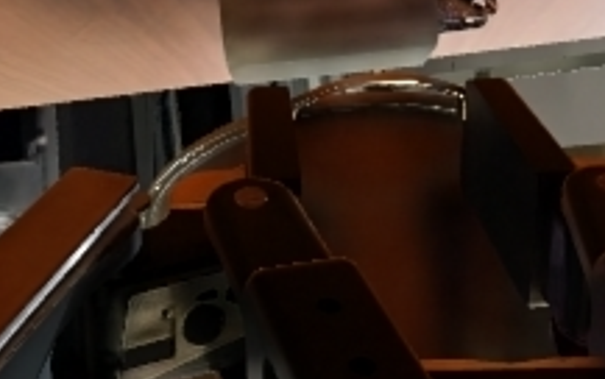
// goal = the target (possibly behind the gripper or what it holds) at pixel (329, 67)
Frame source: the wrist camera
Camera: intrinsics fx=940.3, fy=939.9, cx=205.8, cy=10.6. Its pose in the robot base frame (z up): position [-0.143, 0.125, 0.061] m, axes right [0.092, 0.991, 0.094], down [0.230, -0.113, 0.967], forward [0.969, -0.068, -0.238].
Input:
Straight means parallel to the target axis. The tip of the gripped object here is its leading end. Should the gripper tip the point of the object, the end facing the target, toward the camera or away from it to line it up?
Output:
Toward the camera
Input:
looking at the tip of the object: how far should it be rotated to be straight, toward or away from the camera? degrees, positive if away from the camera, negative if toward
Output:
-28°
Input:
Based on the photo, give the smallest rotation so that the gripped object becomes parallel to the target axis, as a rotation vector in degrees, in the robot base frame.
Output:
[0, 28, 0]
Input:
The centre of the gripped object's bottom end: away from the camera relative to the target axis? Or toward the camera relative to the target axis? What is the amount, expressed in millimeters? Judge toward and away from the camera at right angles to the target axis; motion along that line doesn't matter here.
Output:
Can't tell exactly from this view: probably between 8 mm toward and 8 mm away. I'd look again from closer, or from another side.
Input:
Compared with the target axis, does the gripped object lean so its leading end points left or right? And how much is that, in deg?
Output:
Left, 1 degree
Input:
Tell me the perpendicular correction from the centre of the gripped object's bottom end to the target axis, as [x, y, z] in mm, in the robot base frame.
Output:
[-4.6, -0.1, 0.0]
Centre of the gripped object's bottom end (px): (347, 215)
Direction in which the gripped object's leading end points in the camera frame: [-0.03, -0.75, 0.66]
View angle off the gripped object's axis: 62 degrees
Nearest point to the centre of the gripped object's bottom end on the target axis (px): (348, 215)
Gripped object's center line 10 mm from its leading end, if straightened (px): (353, 259)
